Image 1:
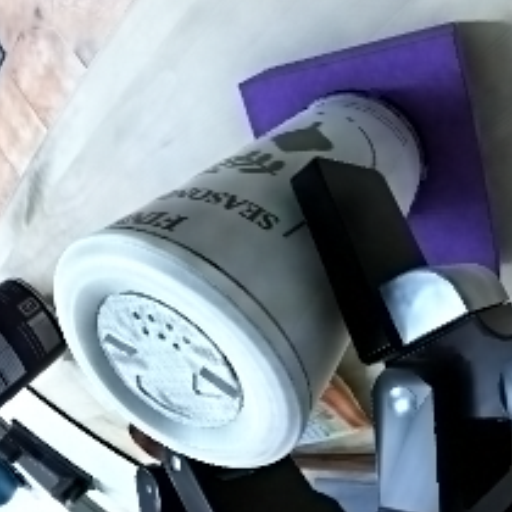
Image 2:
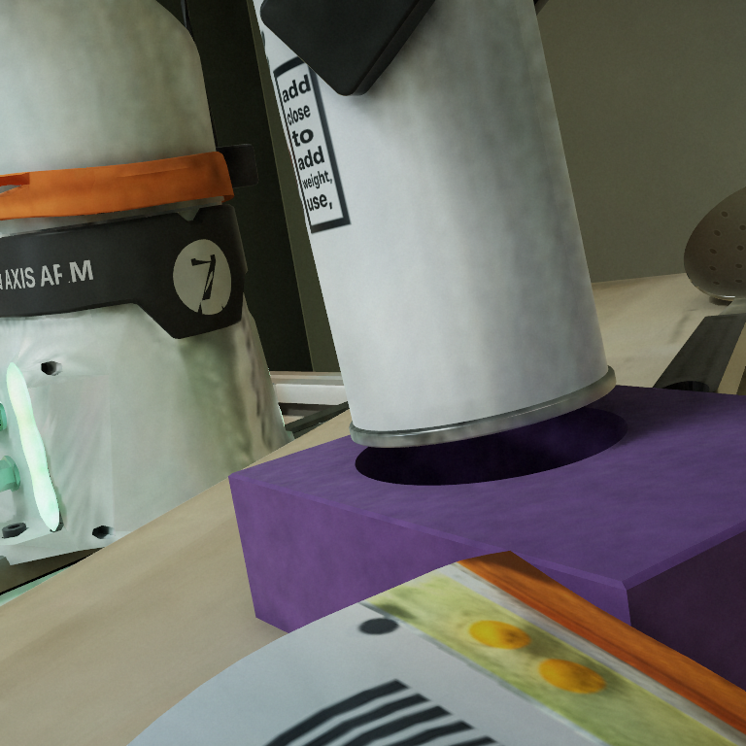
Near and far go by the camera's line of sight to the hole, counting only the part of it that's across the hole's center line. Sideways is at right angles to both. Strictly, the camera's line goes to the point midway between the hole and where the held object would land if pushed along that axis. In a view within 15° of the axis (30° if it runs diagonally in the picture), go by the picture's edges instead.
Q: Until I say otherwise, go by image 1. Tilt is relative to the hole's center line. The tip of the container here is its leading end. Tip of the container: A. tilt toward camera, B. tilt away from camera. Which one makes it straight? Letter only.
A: A
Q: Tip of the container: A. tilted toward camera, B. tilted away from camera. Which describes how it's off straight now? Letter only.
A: B
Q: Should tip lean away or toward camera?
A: toward
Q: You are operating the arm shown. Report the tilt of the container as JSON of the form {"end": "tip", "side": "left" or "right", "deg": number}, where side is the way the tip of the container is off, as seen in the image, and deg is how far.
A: {"end": "tip", "side": "right", "deg": 3.9}
